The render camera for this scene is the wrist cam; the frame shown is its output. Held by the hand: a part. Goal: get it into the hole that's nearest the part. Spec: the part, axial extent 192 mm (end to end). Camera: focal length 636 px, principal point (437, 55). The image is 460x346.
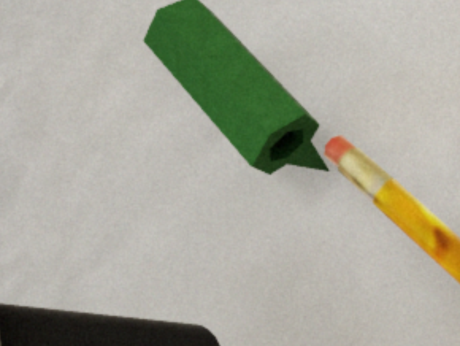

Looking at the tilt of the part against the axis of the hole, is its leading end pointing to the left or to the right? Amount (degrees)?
left, 4°
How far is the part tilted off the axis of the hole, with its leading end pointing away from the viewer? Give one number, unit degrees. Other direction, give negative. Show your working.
If it were straight, the part would be seen about 66° from end-on
It's seen about 69° from end-on
Its back end leans 69 - 66 = 3° away from the viewer, so its leading end points toward the viewer
Final answer: -3
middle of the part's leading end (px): (330, 142)
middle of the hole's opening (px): (287, 145)
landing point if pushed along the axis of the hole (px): (311, 122)
